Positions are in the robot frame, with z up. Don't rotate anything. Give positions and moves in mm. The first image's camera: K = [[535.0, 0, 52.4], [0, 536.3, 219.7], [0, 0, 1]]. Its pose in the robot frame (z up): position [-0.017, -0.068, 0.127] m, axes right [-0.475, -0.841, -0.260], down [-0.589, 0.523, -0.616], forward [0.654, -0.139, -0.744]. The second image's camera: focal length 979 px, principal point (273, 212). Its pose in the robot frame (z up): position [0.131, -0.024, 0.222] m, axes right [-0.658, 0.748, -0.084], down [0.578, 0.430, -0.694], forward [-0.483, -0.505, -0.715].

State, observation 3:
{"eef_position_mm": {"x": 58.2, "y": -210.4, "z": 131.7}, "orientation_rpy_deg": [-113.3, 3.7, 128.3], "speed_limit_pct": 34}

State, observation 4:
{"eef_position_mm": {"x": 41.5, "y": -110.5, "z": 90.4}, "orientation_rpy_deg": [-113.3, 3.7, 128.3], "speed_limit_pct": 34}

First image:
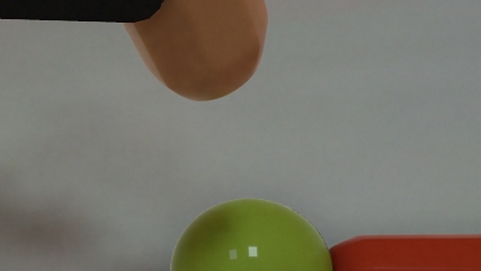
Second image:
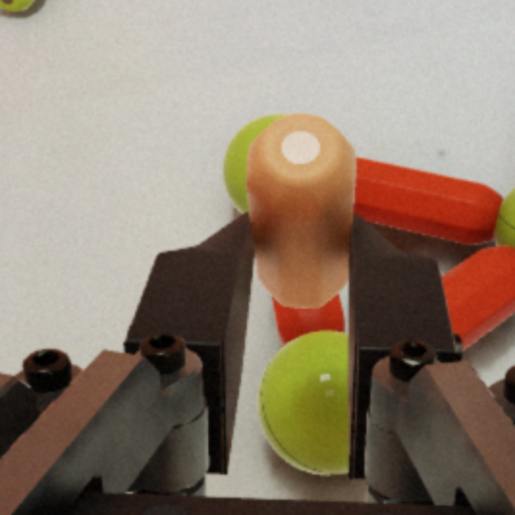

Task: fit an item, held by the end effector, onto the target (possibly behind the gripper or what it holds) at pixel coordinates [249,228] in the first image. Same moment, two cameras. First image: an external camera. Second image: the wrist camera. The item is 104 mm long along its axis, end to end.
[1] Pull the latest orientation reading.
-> [-113.3, 3.7, 128.3]

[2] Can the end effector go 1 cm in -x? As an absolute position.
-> {"x": 31.5, "y": -110.5, "z": 90.4}

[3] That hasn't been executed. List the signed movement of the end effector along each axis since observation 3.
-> {"x": -16.7, "y": 99.9, "z": -41.3}

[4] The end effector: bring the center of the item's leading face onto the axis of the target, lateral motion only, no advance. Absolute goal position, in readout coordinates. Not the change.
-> {"x": 40.7, "y": -106.2, "z": 90.4}
